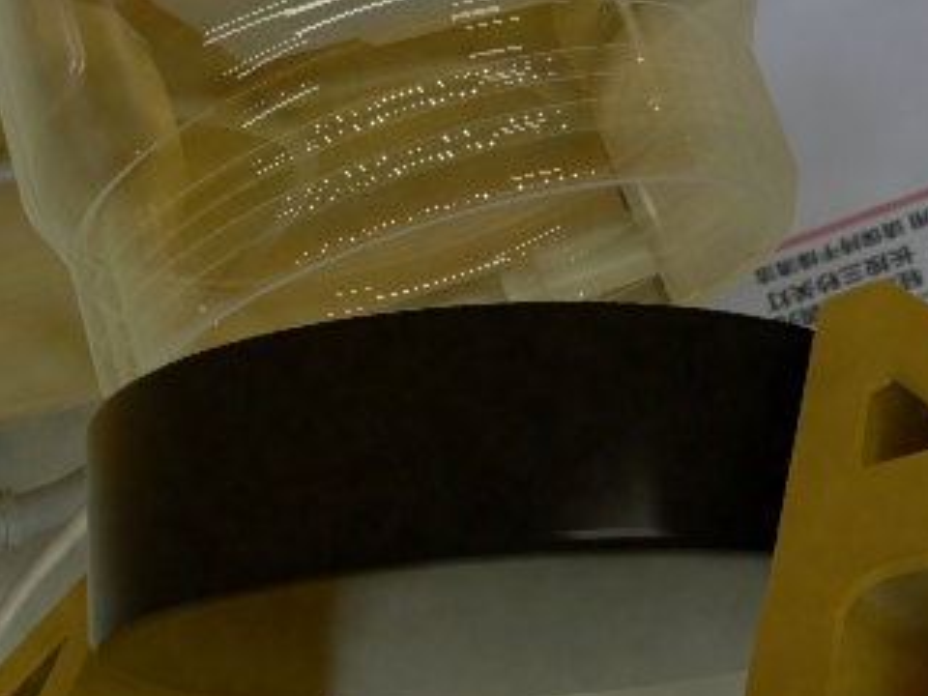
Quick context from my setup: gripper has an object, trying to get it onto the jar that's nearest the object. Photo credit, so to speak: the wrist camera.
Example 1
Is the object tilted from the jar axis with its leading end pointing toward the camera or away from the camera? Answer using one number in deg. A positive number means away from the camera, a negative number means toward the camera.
4
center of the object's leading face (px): (489,422)
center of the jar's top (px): (460,326)
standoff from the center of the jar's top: 7 mm
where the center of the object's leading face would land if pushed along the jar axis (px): (459,325)
